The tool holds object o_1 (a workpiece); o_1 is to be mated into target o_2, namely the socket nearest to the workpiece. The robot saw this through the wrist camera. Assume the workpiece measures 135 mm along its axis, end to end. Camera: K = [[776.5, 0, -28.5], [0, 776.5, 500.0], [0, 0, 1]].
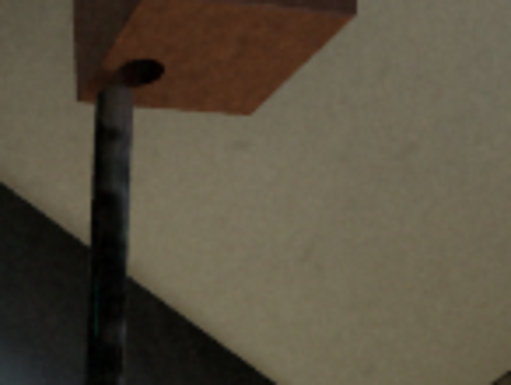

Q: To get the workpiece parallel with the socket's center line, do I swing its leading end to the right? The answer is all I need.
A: no
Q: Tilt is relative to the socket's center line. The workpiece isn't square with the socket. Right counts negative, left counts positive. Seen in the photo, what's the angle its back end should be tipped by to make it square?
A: -4°
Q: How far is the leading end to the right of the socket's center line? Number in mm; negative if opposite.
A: -5
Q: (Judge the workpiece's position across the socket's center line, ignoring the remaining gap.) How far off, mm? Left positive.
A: 5 mm
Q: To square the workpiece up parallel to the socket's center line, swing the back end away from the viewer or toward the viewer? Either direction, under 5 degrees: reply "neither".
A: neither
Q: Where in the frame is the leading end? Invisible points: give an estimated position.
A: (114, 92)
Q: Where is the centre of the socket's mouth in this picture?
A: (138, 73)
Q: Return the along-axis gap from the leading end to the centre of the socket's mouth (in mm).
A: 4 mm
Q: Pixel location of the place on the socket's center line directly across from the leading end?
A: (139, 89)
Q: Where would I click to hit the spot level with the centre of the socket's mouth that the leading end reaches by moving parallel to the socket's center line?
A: (114, 76)
